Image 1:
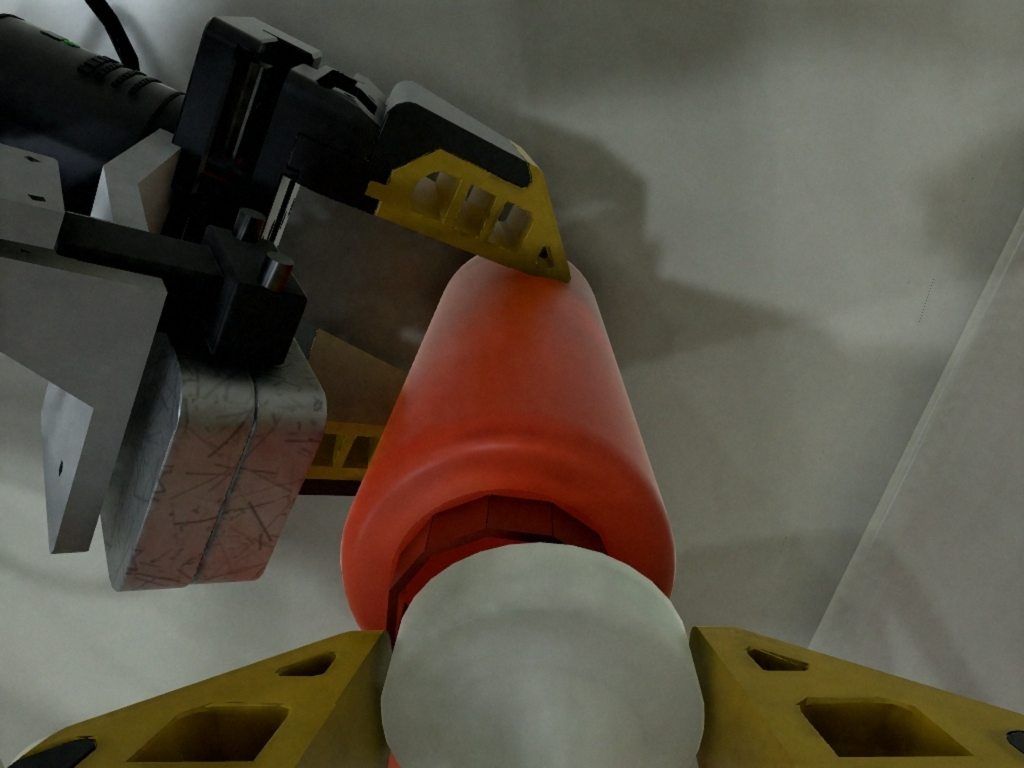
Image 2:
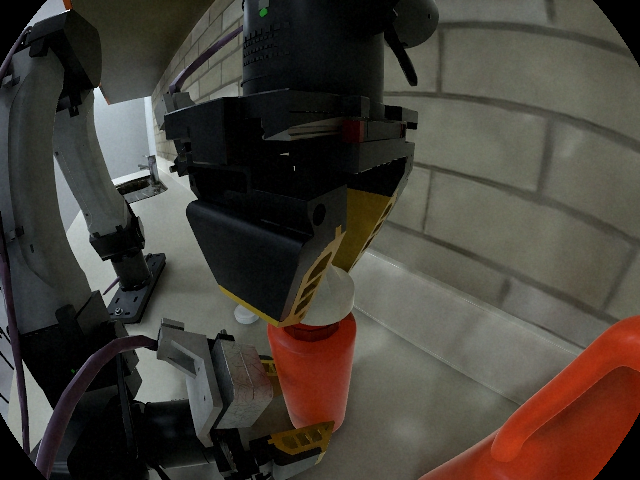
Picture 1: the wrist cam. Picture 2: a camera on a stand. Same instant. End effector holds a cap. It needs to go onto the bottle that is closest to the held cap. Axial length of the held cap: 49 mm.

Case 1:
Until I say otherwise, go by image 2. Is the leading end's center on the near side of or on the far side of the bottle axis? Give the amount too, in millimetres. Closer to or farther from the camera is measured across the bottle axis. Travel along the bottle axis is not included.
3.2 mm to the far side

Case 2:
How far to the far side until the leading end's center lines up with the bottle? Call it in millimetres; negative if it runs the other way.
-3.2

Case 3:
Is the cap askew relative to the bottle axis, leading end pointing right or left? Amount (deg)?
1° right

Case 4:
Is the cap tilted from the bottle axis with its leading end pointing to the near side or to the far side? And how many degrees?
2° to the far side
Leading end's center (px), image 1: (541, 657)
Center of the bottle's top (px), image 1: (504, 631)
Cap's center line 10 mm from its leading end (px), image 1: (540, 717)
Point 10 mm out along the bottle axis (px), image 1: (502, 686)
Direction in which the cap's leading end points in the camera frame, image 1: [0.05, -0.39, 0.92]
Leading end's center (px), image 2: (318, 300)
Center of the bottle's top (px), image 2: (310, 308)
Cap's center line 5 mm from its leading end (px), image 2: (317, 294)
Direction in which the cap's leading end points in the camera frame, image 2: [0.02, 0.87, 0.48]
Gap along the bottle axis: 3.3 mm
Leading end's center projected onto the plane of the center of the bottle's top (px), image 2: (318, 305)
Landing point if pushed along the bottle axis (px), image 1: (540, 640)

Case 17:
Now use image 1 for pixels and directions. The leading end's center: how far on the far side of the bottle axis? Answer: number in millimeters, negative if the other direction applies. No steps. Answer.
1.5

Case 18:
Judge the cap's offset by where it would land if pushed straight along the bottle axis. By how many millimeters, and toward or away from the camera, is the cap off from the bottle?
1.5 mm away from the camera.
